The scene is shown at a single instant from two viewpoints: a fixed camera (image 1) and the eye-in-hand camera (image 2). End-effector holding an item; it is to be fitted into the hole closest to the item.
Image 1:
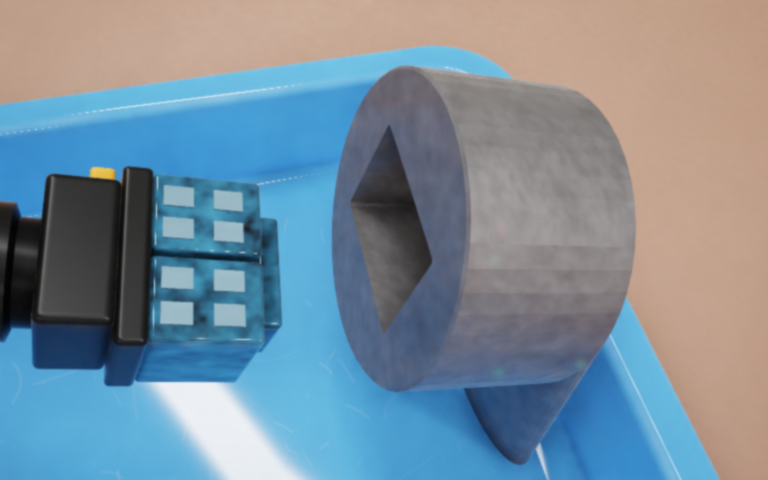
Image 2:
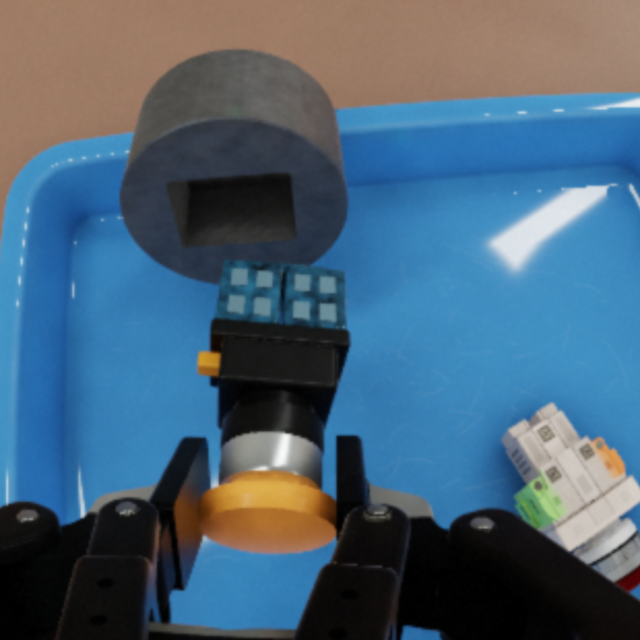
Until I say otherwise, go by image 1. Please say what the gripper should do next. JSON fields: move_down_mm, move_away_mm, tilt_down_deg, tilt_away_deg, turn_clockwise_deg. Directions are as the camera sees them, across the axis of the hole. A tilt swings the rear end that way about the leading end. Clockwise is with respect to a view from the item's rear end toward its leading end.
{"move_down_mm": -13.3, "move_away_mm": 7.5, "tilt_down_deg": 3, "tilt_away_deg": -2, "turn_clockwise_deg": -10}
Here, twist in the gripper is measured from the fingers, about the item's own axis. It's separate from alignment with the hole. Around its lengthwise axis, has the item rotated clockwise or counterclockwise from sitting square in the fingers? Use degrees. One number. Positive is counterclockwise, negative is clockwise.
-9
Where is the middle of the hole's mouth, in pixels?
[386, 228]
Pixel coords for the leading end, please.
[270, 286]
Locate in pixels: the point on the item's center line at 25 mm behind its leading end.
[147, 279]
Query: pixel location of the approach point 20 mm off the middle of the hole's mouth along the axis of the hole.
[305, 225]
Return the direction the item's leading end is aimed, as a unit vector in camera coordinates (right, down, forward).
[0.92, 0.08, 0.37]
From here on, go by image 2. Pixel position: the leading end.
[281, 280]
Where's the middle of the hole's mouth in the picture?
[233, 211]
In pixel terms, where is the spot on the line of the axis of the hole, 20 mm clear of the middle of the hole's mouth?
[231, 256]
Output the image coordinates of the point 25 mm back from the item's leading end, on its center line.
[277, 348]
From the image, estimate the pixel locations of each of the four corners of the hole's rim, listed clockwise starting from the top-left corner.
[165, 182], [290, 172], [296, 239], [182, 247]
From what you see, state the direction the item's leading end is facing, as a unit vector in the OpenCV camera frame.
[0.01, -0.74, 0.67]
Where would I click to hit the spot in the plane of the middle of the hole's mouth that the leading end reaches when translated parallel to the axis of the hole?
[279, 211]
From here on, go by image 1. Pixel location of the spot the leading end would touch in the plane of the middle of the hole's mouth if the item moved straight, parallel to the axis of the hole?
[399, 286]
